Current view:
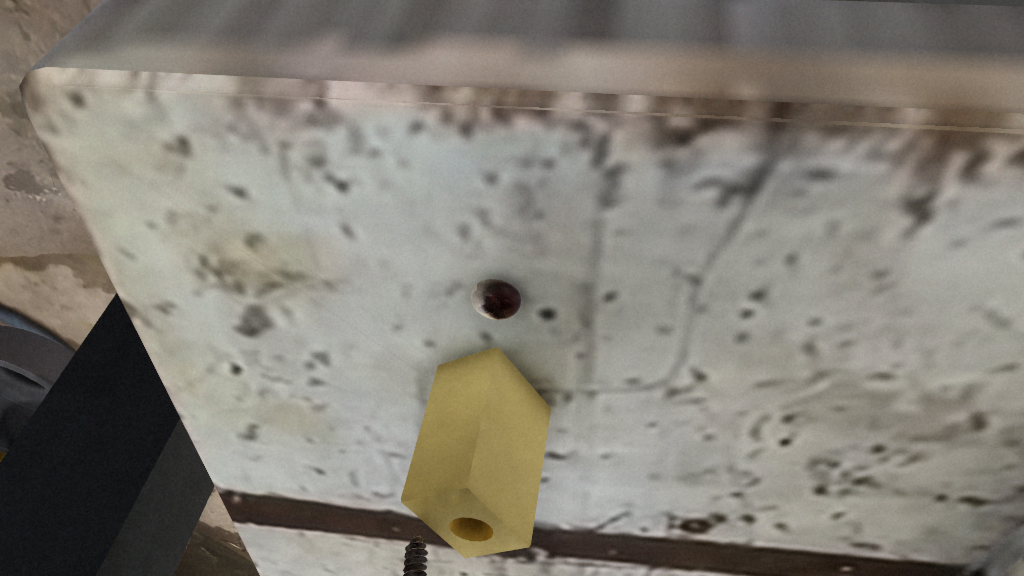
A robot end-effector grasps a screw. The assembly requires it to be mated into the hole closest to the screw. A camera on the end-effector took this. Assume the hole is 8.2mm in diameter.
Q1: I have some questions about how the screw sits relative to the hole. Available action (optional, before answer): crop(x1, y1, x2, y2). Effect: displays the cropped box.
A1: crop(280, 306, 550, 576)
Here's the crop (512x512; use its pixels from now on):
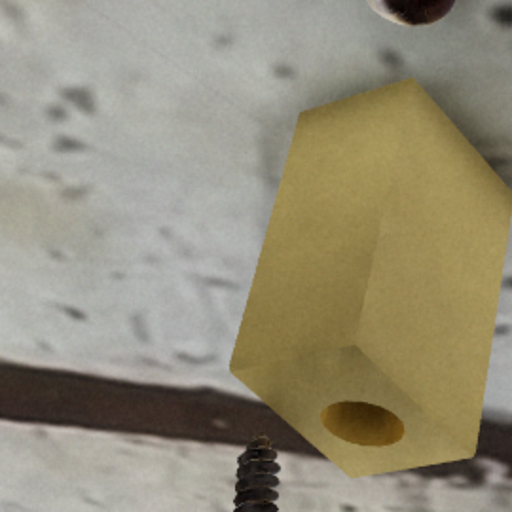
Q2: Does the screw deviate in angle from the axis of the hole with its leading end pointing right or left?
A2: left
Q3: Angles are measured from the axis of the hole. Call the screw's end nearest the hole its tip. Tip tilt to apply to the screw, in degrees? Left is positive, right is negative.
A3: -9°
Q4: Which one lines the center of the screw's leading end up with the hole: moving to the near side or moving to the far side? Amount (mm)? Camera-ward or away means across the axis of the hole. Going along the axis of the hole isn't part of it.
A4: near side, 5.9 mm
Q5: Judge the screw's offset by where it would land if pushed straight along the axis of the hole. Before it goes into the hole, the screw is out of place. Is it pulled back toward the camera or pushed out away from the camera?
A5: Pushed out
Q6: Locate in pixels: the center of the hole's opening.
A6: (362, 424)
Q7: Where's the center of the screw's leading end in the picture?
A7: (259, 435)
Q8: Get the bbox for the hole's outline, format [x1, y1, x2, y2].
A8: [320, 400, 404, 446]
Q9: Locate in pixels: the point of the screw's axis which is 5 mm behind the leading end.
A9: (256, 482)
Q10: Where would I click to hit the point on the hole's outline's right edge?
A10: (405, 433)
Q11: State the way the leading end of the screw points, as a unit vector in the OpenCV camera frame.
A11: [-0.01, -0.71, 0.71]
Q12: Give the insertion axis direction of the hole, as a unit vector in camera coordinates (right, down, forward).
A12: [0.15, -0.70, 0.70]
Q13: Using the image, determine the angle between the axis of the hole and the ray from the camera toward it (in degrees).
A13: 61 degrees
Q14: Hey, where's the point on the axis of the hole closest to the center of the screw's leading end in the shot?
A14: (361, 428)
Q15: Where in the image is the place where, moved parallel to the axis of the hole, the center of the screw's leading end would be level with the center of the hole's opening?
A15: (260, 431)
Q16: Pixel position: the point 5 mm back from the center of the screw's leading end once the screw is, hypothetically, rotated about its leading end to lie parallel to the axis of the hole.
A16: (247, 482)
